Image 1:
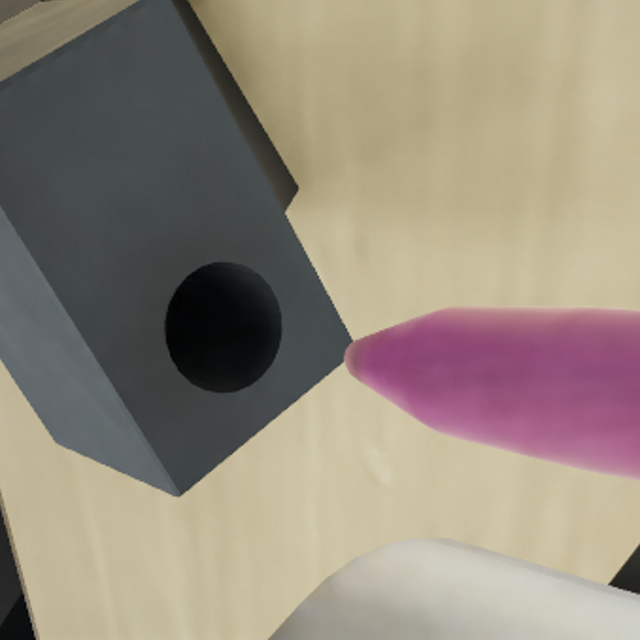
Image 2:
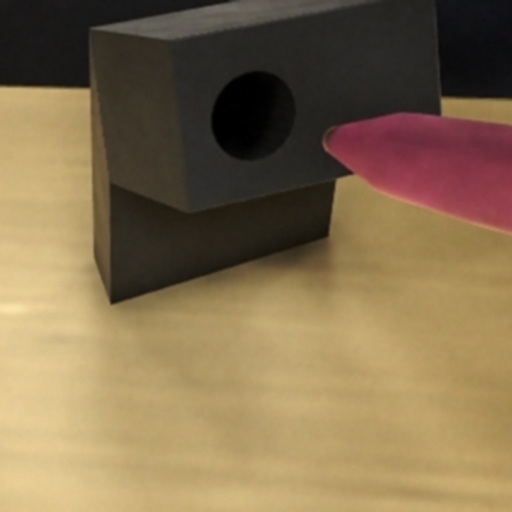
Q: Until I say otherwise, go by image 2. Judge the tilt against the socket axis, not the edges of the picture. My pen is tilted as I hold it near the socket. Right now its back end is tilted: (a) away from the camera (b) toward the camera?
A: a
